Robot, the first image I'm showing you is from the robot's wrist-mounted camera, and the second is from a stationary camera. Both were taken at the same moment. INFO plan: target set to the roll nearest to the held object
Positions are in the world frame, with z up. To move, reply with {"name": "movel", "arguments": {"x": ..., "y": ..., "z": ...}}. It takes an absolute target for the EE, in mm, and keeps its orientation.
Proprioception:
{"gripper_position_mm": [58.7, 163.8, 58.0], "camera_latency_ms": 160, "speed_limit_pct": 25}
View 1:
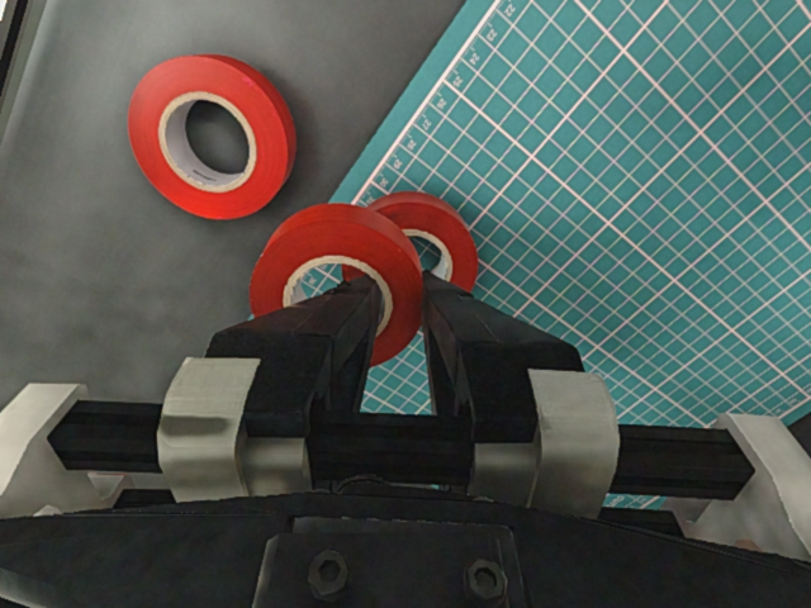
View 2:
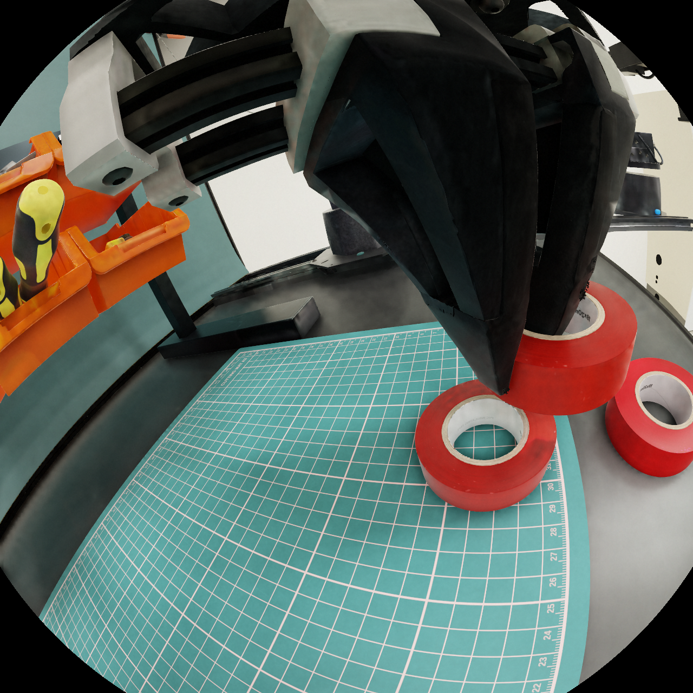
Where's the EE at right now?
[58.7, 163.8, 58.0]
